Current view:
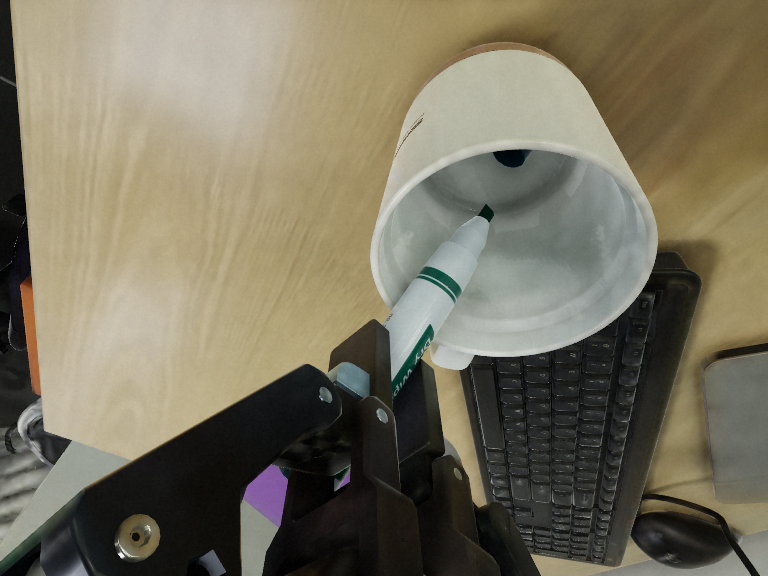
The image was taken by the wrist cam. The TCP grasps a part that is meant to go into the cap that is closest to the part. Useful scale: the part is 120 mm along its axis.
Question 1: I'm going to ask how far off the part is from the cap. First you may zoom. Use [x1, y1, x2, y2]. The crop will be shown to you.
[430, 110, 590, 270]
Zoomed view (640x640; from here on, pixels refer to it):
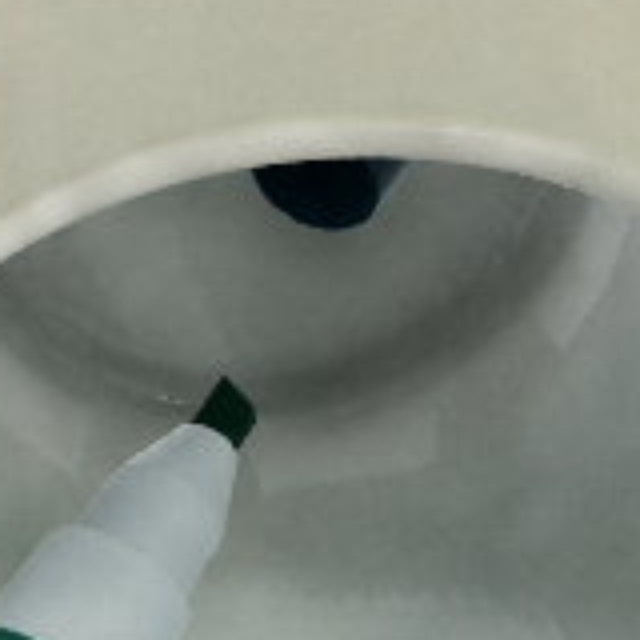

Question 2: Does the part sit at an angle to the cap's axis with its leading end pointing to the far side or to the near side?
near side

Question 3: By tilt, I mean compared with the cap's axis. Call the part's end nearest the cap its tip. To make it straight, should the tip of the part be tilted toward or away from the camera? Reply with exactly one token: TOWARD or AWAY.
AWAY

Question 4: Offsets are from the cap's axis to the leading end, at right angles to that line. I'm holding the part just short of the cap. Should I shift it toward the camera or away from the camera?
I should shift it toward the camera.

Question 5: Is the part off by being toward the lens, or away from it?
Away from the lens, 4.8 mm.

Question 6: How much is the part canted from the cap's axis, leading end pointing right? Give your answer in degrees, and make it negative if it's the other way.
1

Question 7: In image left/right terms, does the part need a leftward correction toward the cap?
Yes

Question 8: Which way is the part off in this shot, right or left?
It's off to the right.

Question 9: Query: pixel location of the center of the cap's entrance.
[312, 178]

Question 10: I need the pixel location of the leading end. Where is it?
[238, 386]

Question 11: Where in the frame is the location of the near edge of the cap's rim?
[337, 138]

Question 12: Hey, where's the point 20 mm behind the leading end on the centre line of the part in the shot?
[133, 540]

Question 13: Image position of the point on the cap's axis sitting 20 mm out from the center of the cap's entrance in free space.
[217, 322]

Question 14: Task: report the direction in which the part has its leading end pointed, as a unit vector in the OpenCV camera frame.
[0.56, -0.78, 0.28]

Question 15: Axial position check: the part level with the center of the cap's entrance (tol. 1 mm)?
no

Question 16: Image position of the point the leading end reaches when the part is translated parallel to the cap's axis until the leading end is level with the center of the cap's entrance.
[337, 232]
